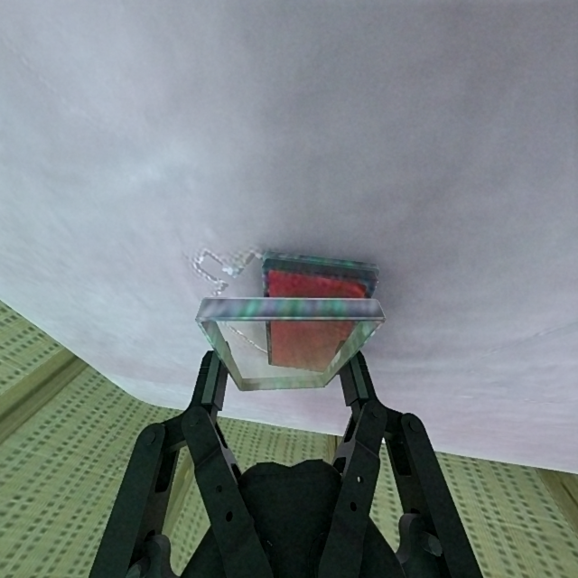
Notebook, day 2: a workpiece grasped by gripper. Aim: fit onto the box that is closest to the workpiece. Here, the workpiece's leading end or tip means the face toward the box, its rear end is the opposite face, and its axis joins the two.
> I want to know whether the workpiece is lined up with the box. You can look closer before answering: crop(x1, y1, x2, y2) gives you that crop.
crop(150, 170, 440, 460)
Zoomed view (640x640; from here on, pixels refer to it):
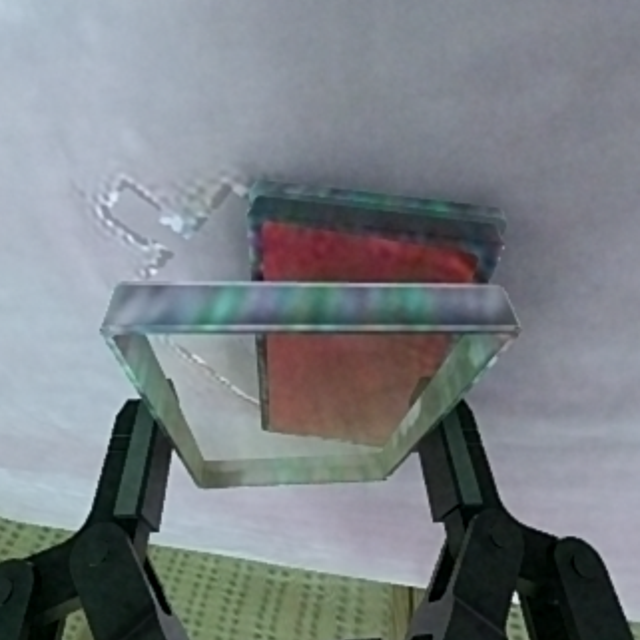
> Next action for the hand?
Tilt the workpiece's rear end 13.2° left and 11.9° towards the camera, pivoting on its leading end. Roll it 2.7° counterclockwise, as seen from its rear end. Shift the workpiece 15 mm right and 9 mm away from the camera. Then slide it straight on.
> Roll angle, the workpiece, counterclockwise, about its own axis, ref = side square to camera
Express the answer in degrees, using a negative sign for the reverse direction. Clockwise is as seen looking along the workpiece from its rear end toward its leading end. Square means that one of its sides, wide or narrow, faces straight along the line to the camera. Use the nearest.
-3.5
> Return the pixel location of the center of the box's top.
[350, 361]
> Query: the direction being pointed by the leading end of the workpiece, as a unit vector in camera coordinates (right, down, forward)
[-0.04, -0.77, 0.64]
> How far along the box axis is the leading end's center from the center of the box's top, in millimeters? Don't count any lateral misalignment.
28 mm
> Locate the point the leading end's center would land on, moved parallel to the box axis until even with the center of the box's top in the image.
[315, 339]
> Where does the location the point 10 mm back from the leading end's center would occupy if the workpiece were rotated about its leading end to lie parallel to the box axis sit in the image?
[294, 433]
